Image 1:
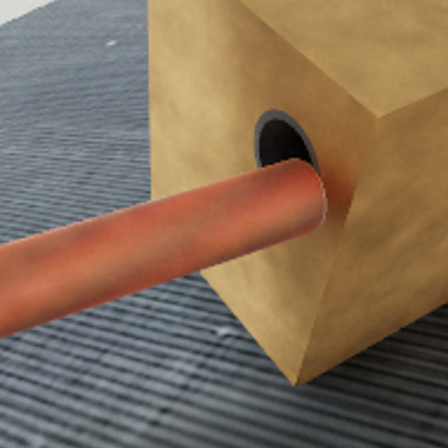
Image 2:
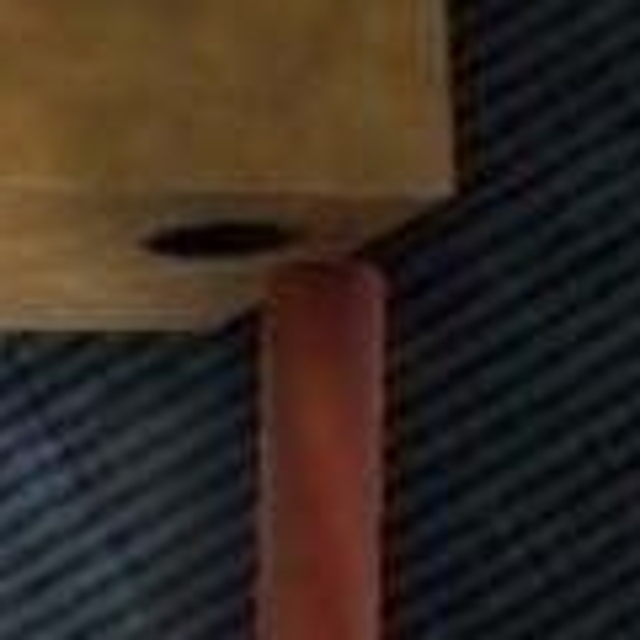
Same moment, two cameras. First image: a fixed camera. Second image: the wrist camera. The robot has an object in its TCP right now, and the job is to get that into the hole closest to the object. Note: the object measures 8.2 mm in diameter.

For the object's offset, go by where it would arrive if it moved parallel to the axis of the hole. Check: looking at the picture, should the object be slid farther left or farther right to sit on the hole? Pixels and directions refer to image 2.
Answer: Farther left
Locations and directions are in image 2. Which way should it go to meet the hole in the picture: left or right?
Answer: Left
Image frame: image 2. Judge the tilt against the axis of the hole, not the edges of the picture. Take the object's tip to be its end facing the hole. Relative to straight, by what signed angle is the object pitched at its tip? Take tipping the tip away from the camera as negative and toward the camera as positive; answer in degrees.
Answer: -5°
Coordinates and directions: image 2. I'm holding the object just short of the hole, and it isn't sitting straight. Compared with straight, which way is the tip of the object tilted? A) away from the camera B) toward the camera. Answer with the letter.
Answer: A
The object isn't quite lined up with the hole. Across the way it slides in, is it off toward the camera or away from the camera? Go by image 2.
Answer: away
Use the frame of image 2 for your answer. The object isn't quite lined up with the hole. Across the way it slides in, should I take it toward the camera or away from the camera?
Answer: toward
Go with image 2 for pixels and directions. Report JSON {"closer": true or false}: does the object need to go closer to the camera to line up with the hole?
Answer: {"closer": true}
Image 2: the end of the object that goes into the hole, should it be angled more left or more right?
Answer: left
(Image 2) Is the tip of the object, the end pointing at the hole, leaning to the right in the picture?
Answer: Yes
